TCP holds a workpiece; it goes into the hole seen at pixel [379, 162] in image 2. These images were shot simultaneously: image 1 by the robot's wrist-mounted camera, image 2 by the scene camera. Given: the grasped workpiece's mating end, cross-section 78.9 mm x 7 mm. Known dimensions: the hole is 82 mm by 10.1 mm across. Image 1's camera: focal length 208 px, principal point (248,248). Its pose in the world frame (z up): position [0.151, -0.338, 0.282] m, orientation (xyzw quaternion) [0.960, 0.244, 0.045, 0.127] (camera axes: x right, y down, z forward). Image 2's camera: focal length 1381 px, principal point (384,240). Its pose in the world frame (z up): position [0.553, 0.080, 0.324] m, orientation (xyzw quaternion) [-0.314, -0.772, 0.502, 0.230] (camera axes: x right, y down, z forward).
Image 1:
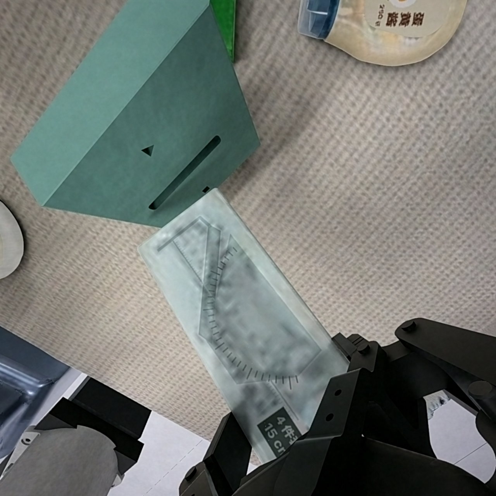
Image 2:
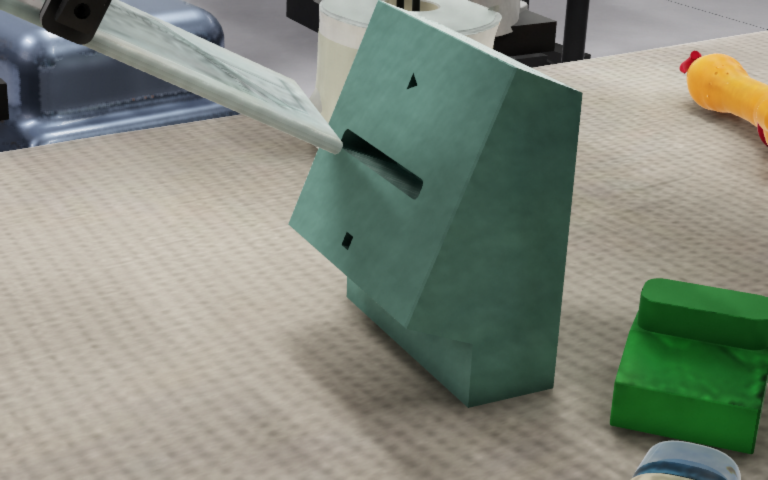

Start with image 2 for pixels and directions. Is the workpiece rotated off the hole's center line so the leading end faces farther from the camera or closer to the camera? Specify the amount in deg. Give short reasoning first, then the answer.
If it were straight, the workpiece would be seen about 61° from end-on
It's seen about 63° from end-on
Its back end leans 63 - 61 = 2° farther from the camera, so its leading end points closer to the camera
=> 2 degrees closer

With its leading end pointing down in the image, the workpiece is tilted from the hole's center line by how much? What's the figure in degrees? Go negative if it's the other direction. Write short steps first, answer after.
Leading end at (316,117)
50 mm back along its center line: (228,77)
If it were straight, that would be at (226,88)
The difference has a component of 10.8 px up in the image
At about 2.17 px/mm, that's 10.8 / 2.17 = 5.0 mm
Its back end leans asin(5.0 / 50) = 6° that way, so its leading end points down in the image
=> 6

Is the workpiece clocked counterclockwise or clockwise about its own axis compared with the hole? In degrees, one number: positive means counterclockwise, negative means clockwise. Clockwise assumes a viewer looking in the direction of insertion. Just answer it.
-8

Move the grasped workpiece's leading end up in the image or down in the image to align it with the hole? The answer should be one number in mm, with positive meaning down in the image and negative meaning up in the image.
11.8

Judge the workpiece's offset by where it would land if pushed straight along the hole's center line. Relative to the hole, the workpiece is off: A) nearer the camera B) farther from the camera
B

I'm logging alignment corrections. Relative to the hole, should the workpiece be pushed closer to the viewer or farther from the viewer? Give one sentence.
It should be pushed closer to the viewer.
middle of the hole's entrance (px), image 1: (184,174)
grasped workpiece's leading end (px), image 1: (177,217)
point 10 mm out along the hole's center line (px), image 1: (191,183)
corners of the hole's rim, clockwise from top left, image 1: (217,133), (222,140), (155,210), (147,208)
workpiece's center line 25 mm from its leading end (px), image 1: (193,242)
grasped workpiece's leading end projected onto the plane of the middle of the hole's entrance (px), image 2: (362,131)
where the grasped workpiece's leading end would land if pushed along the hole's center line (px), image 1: (157,193)

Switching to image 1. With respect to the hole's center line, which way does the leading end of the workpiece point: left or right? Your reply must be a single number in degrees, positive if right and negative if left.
4

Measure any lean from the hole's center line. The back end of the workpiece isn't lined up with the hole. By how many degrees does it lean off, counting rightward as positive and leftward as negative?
-4°

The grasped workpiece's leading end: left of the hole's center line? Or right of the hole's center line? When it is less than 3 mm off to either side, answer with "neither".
left

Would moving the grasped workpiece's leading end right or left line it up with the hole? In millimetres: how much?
26.1 mm right
